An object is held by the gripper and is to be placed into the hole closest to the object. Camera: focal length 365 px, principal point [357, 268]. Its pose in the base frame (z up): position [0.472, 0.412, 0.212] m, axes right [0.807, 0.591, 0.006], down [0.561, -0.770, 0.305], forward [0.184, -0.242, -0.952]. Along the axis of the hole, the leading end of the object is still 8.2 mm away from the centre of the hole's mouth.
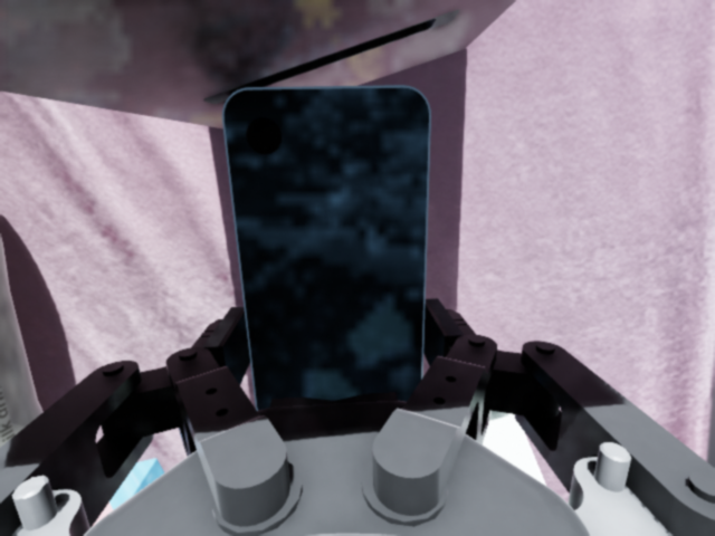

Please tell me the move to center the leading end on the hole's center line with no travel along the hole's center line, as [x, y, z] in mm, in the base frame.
[2.0, 2.8, -2.0]
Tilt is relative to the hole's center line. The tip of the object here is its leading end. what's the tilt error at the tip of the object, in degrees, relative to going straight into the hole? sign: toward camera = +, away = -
-2°
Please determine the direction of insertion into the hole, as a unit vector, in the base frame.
[-0.80, 0.60, 0.00]
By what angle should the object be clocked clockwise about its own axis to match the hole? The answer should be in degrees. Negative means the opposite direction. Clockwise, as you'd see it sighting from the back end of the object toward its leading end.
-3
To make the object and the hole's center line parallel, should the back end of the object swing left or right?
Right
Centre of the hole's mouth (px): [328, 59]
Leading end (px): [326, 87]
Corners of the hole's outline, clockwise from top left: [223, 92], [437, 17], [430, 28], [233, 97]
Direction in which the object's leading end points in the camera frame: [-0.03, -0.96, -0.28]
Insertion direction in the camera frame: [-0.30, -0.91, -0.29]
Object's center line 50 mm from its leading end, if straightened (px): [368, 225]
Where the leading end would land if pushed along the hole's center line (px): [318, 61]
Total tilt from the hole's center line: 16°
